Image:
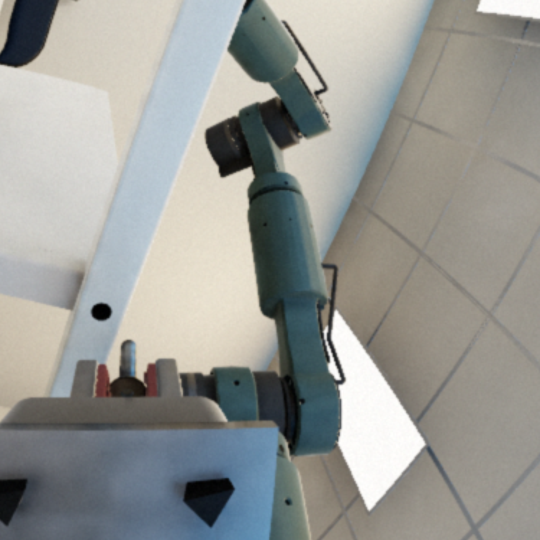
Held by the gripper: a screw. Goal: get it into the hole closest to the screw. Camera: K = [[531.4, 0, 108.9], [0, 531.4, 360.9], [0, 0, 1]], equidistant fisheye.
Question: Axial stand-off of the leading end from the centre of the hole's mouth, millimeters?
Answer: 6.9 mm
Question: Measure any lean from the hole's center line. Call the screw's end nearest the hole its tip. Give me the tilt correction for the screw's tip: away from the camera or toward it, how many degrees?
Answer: Toward the camera, 5°
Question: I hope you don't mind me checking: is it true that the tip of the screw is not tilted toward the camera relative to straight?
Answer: Yes
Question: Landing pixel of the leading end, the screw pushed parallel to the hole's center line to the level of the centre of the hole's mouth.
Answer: (127, 333)
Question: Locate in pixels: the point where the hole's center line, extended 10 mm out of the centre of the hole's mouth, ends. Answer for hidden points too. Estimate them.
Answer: (101, 329)
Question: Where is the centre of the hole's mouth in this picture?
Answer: (101, 311)
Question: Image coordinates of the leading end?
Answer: (128, 345)
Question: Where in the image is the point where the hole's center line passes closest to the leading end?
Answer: (101, 323)
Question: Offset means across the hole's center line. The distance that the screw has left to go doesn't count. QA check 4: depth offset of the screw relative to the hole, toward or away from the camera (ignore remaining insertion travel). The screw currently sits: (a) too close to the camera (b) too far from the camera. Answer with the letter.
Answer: b
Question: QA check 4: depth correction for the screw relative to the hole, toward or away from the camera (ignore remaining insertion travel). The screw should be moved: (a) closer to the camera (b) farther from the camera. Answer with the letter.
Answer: a
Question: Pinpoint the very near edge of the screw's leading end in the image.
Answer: (128, 338)
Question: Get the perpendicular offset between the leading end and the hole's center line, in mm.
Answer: 11.4 mm
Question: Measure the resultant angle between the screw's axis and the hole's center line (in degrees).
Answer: 6°
